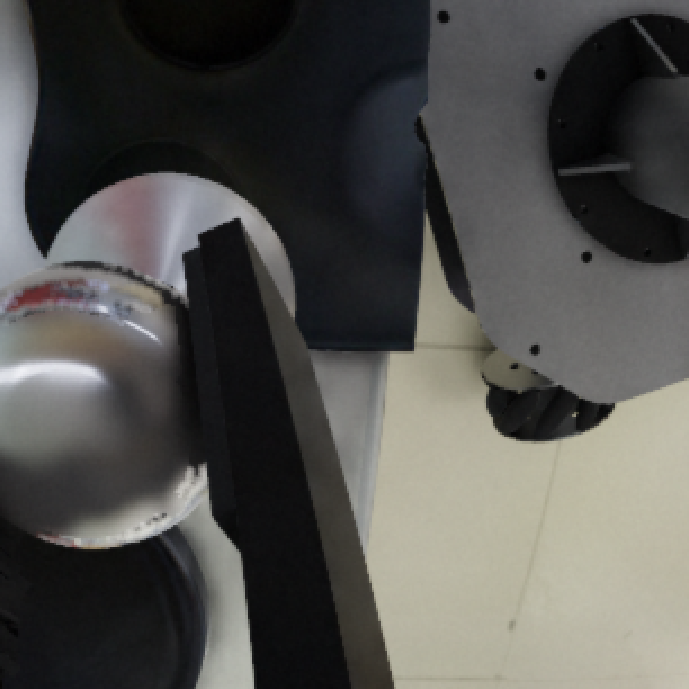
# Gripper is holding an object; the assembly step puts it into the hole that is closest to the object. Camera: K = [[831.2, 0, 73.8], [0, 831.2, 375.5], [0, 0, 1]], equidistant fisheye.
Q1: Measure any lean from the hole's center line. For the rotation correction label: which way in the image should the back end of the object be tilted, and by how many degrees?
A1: Right, 4°
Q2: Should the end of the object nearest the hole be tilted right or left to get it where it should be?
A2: left
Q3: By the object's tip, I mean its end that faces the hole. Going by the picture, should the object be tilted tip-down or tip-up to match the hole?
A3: tip-up
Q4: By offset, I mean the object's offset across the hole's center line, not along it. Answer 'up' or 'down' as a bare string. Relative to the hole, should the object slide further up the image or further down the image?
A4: down
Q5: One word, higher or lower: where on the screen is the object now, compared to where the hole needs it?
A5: higher
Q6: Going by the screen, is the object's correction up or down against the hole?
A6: The correction is down on the screen.
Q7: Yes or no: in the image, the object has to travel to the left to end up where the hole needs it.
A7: Yes
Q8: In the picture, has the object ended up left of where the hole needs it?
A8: No
